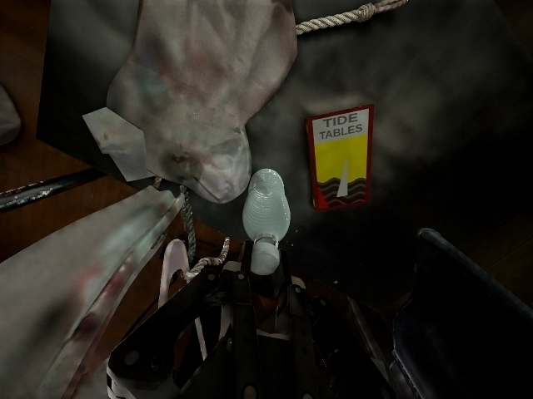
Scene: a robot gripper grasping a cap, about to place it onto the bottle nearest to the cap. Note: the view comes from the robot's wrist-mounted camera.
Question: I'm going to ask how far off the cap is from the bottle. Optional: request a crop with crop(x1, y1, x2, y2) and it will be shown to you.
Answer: crop(220, 190, 320, 290)
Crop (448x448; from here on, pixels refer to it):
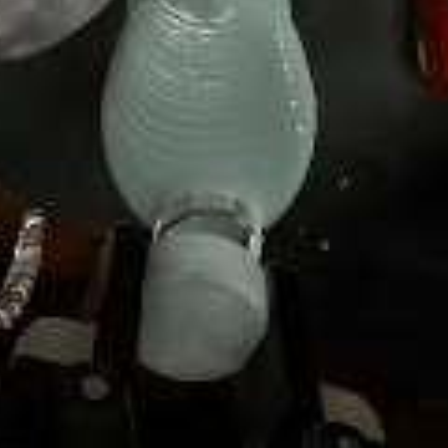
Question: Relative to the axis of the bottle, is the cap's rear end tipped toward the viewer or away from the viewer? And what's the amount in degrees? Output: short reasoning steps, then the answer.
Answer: If it were straight, the cap would be seen about 42° from end-on
It's seen about 43° from end-on
Its rear end leans 43 - 42 = 1° away from the viewer, so its leading end points toward the viewer
So: 1 deg away
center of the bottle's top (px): [208, 252]
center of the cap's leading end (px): [195, 288]
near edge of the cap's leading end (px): [194, 231]
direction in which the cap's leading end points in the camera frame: [-0.01, -0.44, 0.90]
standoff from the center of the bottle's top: 11.6 mm
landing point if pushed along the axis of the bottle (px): [195, 251]
